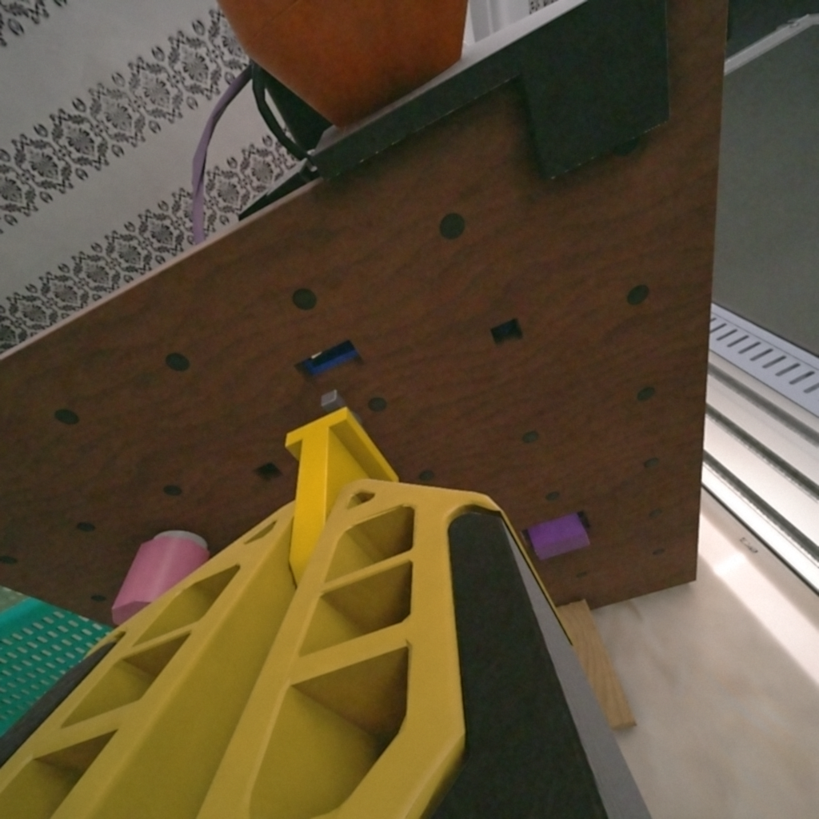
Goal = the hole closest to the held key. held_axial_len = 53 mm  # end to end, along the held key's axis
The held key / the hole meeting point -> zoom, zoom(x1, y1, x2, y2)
zoom(200, 240, 480, 520)
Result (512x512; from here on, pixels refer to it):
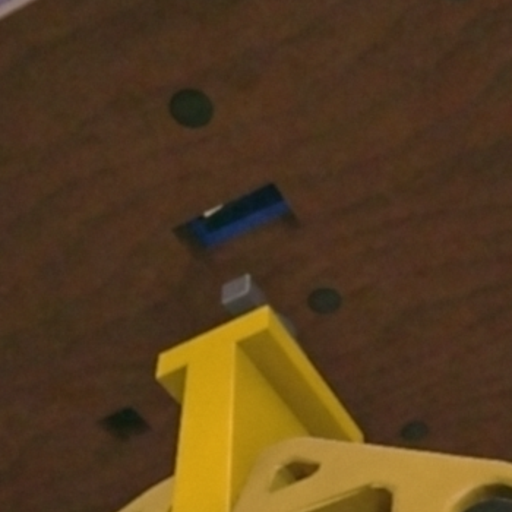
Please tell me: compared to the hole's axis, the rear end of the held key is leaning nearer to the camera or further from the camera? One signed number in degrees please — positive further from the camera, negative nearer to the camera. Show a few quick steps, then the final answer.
Leading end at (266, 320)
20 mm back along its center line: (267, 428)
If it were straight, that would be at (265, 436)
The difference has a component of 8.2 px nearer to the camera
At about 5.66 px/mm, that's 8.2 / 5.66 = 1.4 mm
Its rear end leans asin(1.4 / 20) = 4° that way, so its leading end points further from the camera
Final answer: -4
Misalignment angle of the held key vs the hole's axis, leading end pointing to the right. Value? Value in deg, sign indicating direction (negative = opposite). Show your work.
Leading end at (266, 320)
20 mm back along its center line: (267, 428)
If it were straight, that would be at (265, 436)
The difference has a component of 1.4 px to the right
At about 8.79 px/mm, that's 1.4 / 8.79 = 0.2 mm
Its rear end leans asin(0.2 / 20) = 1° that way, so its leading end points to the left
Final answer: -1
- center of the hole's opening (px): (236, 227)
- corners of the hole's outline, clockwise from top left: (171, 229), (273, 182), (301, 225), (203, 269)
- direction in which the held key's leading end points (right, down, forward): [-0.12, -0.60, 0.79]
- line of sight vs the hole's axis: 35°
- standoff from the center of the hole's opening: 21.9 mm
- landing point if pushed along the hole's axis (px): (266, 226)
